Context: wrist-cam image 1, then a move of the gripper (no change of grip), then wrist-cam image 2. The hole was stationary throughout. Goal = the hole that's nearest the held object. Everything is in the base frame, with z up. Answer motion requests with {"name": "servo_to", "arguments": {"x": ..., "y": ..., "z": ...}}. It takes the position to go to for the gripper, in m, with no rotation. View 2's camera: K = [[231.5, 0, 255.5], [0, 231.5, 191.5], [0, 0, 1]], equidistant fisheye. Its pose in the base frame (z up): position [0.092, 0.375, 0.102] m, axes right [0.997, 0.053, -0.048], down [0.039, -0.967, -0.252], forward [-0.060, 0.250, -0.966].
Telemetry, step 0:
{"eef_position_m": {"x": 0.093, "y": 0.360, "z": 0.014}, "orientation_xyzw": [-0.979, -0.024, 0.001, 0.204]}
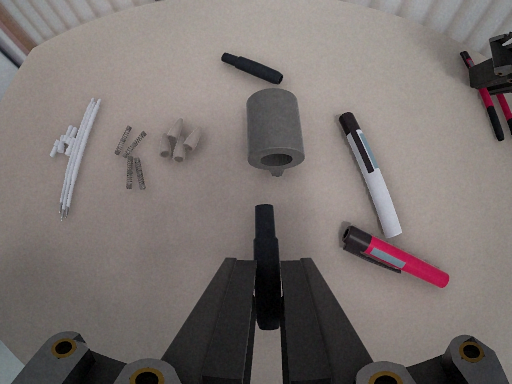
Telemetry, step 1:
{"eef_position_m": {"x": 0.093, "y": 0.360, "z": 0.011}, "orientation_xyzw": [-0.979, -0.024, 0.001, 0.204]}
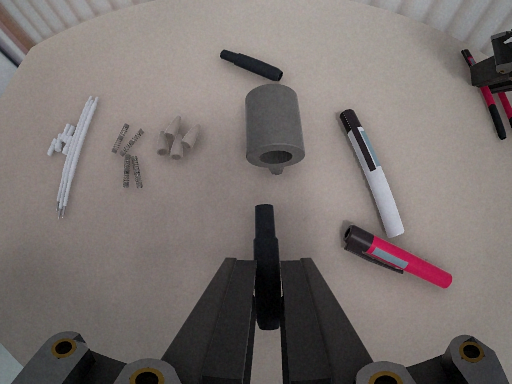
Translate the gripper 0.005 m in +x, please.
{"name": "servo_to", "arguments": {"x": 0.098, "y": 0.360, "z": 0.011}}

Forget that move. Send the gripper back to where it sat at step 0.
{"name": "servo_to", "arguments": {"x": 0.093, "y": 0.360, "z": 0.014}}
